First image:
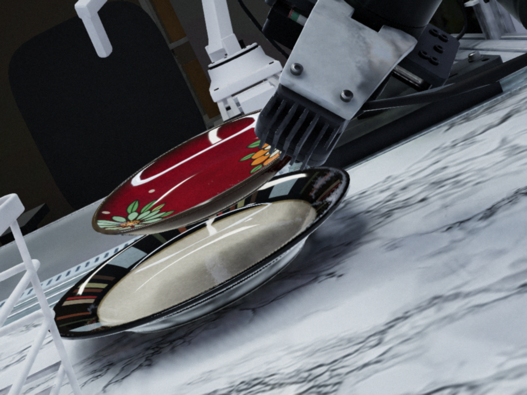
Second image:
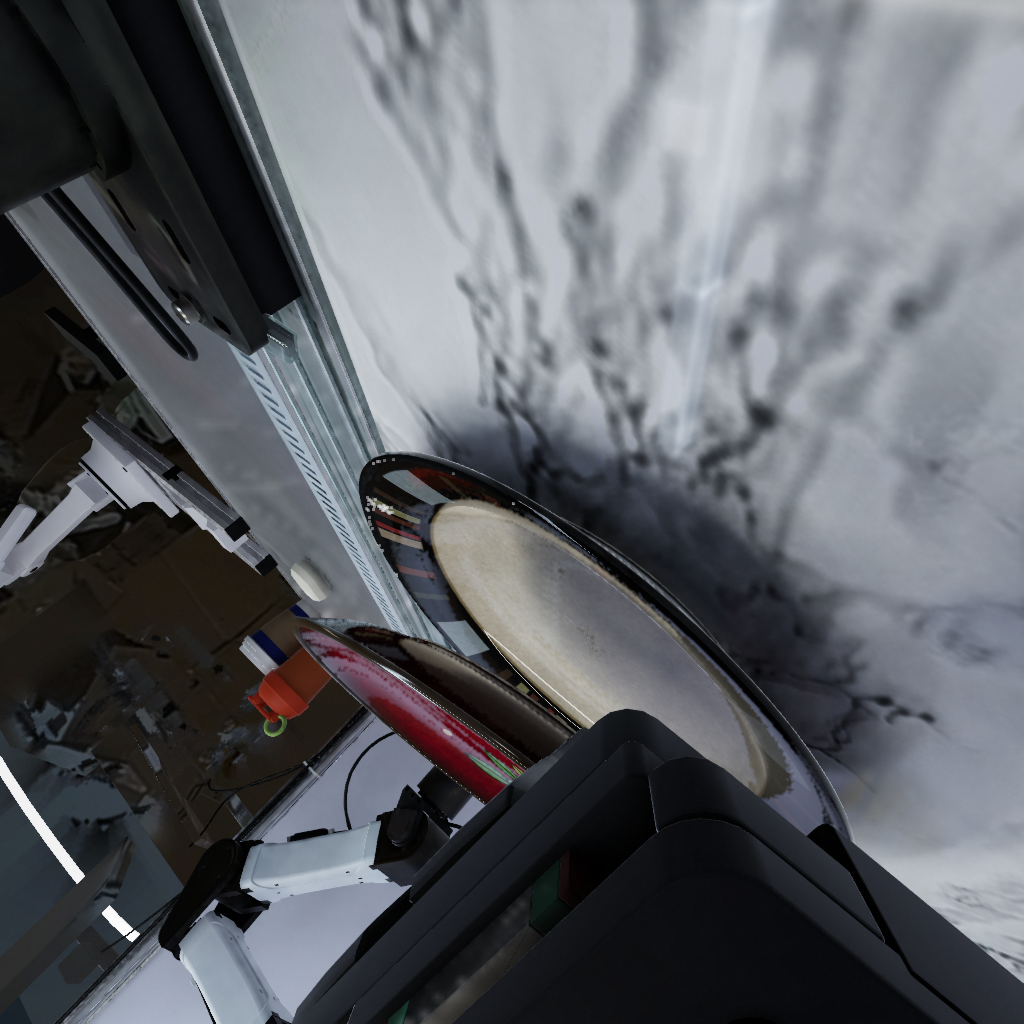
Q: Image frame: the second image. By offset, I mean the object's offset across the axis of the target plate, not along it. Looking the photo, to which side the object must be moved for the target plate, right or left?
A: Left

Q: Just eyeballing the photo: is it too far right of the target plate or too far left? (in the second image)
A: It's too far right.

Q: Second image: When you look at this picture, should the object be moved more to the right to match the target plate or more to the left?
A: left

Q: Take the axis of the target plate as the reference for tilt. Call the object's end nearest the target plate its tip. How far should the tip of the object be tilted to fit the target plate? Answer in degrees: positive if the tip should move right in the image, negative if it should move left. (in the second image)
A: +6°

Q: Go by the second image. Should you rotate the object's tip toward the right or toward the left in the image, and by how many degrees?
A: Toward the right, 6°

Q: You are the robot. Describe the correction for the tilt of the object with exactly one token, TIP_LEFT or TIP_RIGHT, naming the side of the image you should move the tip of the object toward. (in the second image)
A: TIP_RIGHT

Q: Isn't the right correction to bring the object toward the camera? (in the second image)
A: No

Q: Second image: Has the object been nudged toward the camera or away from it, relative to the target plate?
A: Toward it
